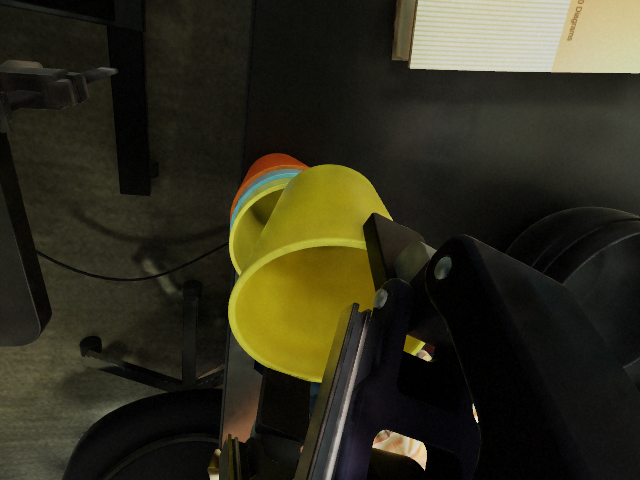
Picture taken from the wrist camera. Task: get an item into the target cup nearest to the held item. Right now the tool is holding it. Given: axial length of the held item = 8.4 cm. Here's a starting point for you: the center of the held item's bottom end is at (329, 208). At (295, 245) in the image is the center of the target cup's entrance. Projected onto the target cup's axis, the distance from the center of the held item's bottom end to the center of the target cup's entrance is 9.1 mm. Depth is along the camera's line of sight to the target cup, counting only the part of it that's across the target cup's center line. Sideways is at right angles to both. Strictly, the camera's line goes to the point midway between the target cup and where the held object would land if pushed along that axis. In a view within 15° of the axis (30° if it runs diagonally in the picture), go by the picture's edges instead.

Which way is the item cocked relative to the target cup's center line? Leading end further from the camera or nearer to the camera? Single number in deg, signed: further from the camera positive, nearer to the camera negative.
-5
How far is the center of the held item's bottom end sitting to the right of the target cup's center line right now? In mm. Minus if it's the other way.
26.5
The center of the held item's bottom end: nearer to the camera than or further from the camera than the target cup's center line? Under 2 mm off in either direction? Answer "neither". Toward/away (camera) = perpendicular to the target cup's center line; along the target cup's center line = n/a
nearer
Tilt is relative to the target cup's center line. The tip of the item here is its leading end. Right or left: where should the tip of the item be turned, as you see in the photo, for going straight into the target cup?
left
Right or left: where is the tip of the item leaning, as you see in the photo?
right
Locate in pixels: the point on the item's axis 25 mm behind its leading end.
(329, 234)
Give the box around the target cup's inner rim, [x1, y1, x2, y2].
[232, 187, 354, 295]
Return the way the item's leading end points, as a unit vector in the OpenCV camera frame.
[0.01, -0.59, 0.81]
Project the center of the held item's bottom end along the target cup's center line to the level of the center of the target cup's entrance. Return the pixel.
(325, 203)
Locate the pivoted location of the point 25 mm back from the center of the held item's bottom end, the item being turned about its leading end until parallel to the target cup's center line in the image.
(339, 227)
